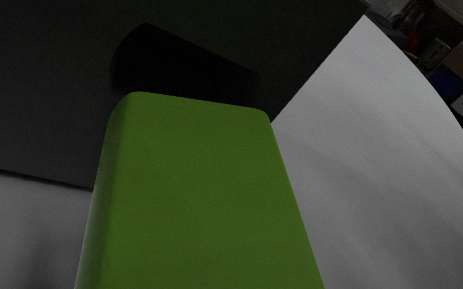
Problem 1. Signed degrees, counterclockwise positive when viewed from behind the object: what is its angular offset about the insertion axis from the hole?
+14.3

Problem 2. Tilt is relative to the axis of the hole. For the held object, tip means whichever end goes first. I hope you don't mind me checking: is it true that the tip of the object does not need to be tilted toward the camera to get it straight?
Yes

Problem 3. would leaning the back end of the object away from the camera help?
no

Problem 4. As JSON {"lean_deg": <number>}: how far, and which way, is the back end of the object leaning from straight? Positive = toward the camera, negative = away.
{"lean_deg": -3.8}
